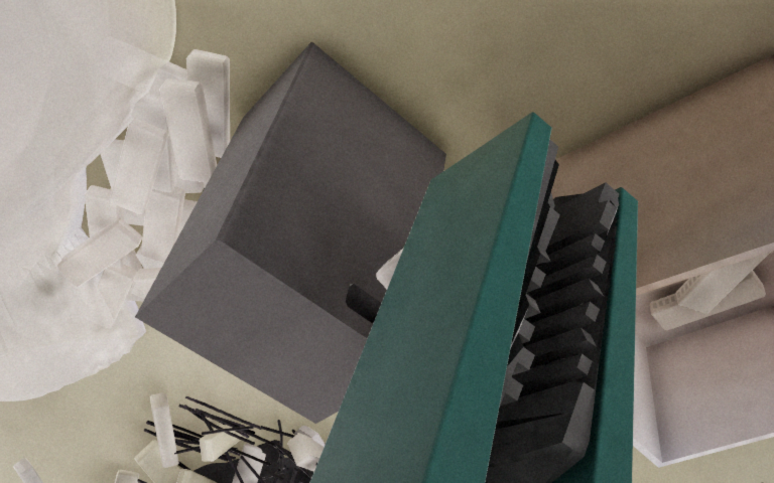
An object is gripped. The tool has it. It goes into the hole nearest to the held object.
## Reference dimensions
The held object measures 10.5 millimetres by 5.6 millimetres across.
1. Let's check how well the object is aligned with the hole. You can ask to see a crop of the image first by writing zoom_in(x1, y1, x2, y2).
zoom_in(290, 230, 450, 390)
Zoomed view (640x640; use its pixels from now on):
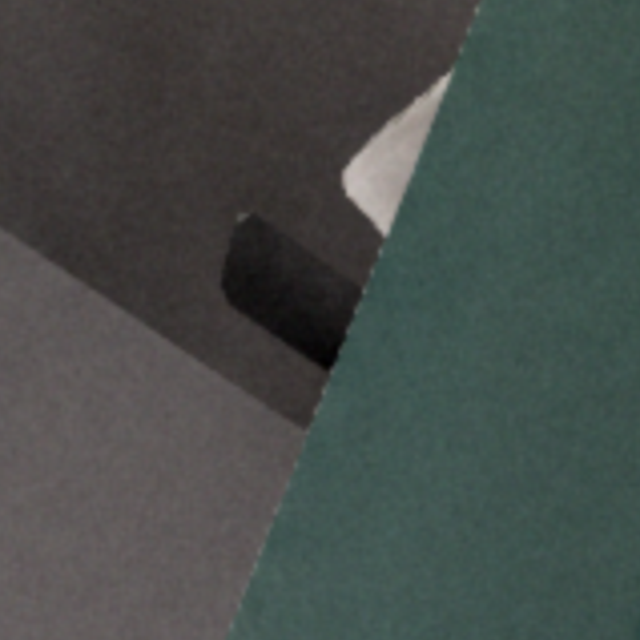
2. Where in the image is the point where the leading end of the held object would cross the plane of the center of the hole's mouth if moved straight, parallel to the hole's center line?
x=261, y=344
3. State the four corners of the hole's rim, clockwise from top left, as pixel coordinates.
x=240, y=203, x=402, y=316, x=383, y=409, x=215, y=295
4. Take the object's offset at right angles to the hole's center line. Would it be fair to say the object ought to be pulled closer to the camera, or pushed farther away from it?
pushed
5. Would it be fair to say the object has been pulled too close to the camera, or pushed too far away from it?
pulled
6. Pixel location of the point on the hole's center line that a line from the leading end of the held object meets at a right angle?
x=468, y=200
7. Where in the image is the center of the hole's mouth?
x=311, y=306
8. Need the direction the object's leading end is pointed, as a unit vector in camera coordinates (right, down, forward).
[-0.65, 0.55, 0.52]
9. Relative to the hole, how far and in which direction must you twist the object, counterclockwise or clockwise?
Twist it 20° counterclockwise.
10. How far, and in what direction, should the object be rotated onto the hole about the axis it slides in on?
20 degrees counterclockwise
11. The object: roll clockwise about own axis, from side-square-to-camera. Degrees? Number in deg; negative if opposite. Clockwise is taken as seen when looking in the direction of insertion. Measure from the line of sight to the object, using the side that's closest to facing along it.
-9
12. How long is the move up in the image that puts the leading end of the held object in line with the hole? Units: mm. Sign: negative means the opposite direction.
0.2
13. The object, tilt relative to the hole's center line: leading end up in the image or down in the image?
Down
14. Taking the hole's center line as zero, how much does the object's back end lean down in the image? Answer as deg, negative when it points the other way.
-3
